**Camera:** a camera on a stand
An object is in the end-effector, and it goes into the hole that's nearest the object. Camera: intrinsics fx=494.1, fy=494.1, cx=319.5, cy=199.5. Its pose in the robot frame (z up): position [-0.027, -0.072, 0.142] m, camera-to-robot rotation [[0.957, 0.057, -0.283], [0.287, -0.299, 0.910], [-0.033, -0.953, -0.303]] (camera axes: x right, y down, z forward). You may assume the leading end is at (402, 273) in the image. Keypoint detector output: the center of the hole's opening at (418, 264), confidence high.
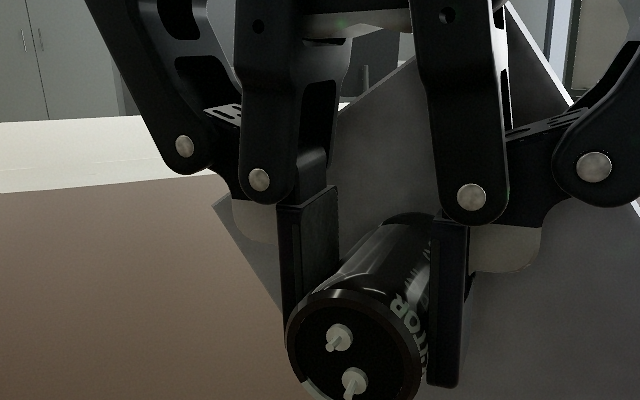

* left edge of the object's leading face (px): (352, 264)
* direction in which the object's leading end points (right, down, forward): [0.41, -0.27, 0.87]
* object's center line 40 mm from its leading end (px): (353, 349)
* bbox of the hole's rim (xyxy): [366, 212, 475, 314]
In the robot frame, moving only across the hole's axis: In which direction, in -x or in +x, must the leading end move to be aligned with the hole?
+x
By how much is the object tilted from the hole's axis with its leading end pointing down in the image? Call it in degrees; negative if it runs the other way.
1
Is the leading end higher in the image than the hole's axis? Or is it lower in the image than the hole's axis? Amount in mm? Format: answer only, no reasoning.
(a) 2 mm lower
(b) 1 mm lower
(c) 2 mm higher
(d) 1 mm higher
a
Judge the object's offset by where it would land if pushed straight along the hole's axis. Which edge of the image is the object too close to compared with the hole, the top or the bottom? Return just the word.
bottom
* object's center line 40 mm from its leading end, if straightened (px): (351, 352)
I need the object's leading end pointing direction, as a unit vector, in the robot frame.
[0.13, 0.99, -0.02]
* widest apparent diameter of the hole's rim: 114 px
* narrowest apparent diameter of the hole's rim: 98 px
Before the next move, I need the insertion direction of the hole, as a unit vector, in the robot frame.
[0.14, 0.99, 0.00]
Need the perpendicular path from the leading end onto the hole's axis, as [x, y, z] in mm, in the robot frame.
[3.9, -0.5, 2.3]
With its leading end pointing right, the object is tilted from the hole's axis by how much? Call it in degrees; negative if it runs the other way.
-1
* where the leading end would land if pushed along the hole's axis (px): (404, 269)
